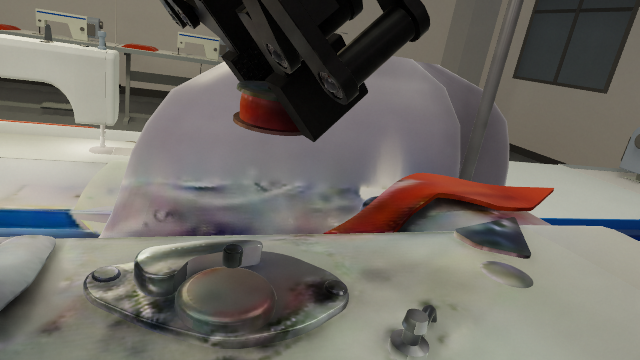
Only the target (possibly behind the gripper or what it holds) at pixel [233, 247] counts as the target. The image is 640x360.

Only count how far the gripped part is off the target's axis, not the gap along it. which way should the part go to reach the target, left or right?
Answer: left
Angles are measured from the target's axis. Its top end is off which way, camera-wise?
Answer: Toward the camera.
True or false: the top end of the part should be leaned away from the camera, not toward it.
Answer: True
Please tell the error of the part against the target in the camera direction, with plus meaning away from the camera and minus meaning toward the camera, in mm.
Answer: +5.4 mm
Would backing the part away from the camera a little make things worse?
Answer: Yes
